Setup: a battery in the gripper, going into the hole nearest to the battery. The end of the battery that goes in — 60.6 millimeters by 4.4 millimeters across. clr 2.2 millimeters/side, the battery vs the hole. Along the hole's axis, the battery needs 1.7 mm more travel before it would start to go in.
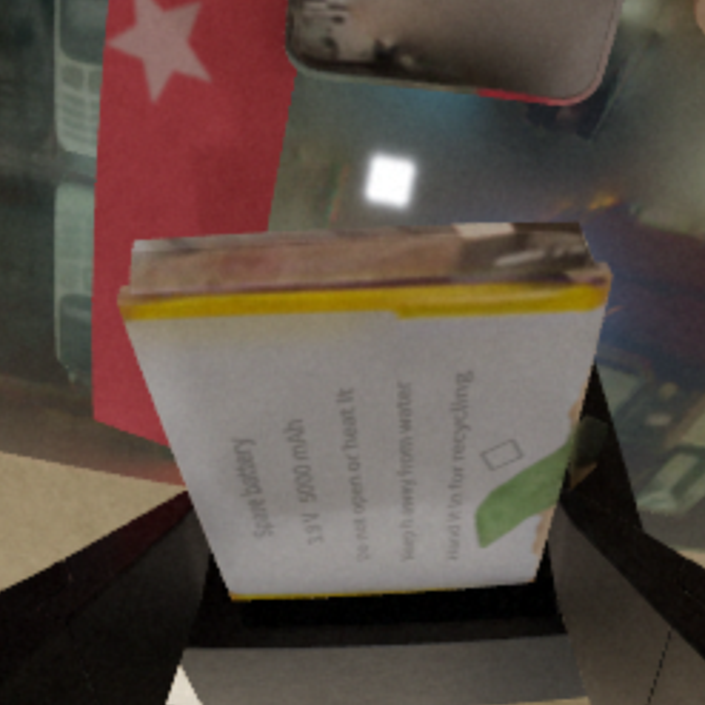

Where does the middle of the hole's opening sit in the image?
(404, 604)
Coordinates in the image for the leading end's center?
(382, 587)
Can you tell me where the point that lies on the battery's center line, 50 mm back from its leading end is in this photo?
(372, 439)
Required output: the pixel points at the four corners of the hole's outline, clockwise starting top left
(243, 589), (562, 576), (569, 613), (240, 627)
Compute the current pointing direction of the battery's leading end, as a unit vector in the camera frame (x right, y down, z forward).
[0.01, 0.68, 0.74]
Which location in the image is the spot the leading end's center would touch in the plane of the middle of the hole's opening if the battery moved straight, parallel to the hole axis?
(382, 591)
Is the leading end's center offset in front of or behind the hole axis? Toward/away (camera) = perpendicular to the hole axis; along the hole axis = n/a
behind
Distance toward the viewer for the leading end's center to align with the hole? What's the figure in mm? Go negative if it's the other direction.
3
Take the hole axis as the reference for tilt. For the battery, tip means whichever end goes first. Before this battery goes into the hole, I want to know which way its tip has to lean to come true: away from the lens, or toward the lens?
Toward the lens
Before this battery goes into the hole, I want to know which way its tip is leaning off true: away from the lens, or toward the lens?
Away from the lens
